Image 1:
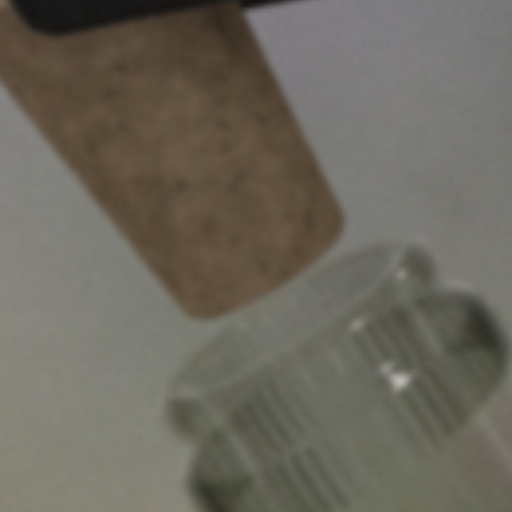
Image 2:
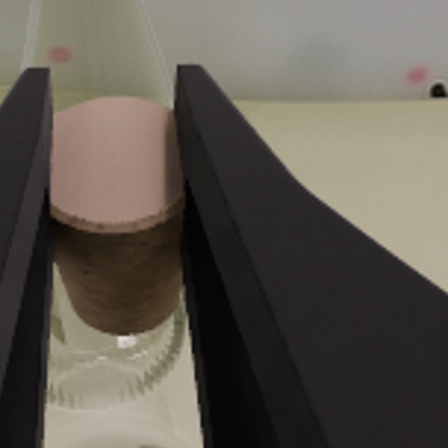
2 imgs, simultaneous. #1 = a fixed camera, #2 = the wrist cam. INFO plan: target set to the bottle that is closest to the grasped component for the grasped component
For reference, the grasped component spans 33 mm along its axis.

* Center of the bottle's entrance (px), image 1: (285, 315)
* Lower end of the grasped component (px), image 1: (270, 273)
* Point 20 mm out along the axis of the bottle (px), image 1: (159, 123)
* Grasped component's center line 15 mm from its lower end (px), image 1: (180, 132)
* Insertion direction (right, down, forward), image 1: [0.50, 0.82, 0.28]
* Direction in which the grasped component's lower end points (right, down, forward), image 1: [0.50, 0.82, 0.28]
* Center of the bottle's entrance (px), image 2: (83, 290)
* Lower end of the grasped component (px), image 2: (125, 292)
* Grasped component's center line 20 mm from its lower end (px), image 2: (119, 218)
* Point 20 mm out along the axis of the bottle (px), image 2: (72, 217)
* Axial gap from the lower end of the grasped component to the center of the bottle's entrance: 3 mm
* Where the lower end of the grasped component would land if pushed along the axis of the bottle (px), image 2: (125, 300)
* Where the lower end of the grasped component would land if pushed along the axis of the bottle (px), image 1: (286, 297)
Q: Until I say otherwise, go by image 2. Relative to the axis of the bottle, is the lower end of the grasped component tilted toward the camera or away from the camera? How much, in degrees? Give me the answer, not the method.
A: Away, 1 degree
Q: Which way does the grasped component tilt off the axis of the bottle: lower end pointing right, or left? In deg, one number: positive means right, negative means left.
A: 0
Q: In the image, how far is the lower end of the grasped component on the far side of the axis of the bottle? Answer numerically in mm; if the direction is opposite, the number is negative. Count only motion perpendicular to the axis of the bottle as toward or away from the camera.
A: -3
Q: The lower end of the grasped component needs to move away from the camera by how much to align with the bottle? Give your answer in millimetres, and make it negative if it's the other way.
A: 3
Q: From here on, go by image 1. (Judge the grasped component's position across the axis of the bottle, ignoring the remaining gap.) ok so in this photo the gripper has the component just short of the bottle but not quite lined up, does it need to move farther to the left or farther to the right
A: farther to the left
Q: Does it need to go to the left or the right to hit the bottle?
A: left
